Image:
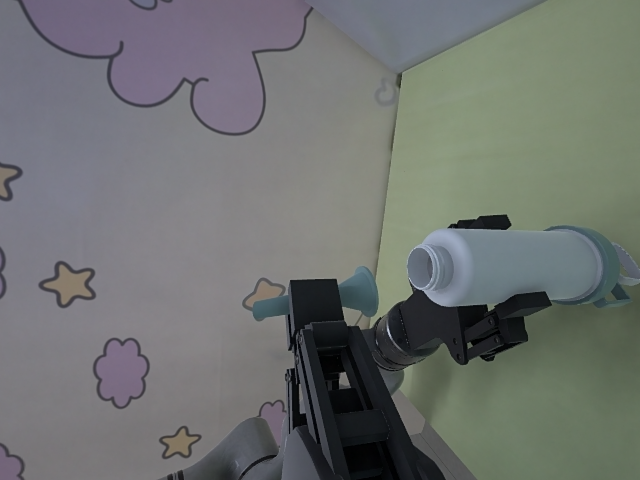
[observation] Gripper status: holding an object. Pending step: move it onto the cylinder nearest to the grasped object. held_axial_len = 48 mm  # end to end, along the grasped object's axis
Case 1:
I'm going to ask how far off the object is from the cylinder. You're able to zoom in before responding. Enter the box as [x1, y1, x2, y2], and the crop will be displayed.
[210, 100, 590, 480]
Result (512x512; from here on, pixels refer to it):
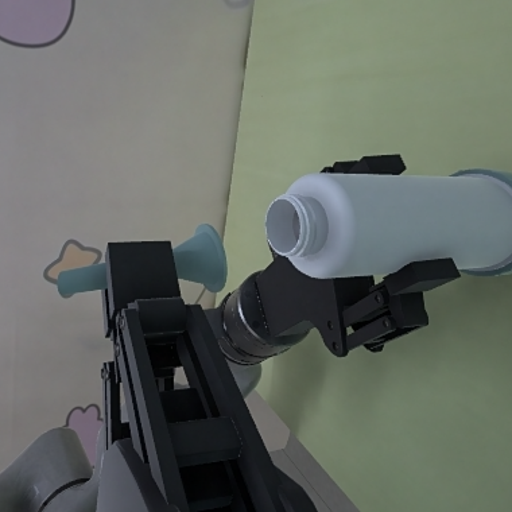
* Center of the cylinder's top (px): [281, 225]
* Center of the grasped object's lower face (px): [210, 257]
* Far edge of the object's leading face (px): [196, 256]
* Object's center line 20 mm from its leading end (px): [150, 267]
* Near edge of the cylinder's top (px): [302, 224]
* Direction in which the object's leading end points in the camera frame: [0.95, -0.10, 0.31]
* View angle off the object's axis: 65 degrees
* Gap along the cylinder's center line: 42 mm
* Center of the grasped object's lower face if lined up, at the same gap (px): [185, 226]
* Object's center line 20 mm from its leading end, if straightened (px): [150, 259]

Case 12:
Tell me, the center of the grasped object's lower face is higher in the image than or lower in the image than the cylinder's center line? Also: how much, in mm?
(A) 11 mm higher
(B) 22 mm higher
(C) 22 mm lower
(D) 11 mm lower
D

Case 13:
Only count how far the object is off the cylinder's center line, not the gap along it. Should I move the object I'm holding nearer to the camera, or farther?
I should move it farther.

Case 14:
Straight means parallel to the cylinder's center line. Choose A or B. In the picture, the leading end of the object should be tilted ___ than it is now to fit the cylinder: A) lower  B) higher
A

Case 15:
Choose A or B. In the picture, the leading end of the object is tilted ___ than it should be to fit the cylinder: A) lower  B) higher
B

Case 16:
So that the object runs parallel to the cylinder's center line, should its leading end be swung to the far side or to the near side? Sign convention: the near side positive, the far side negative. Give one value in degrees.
-3

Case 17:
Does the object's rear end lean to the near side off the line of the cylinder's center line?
No
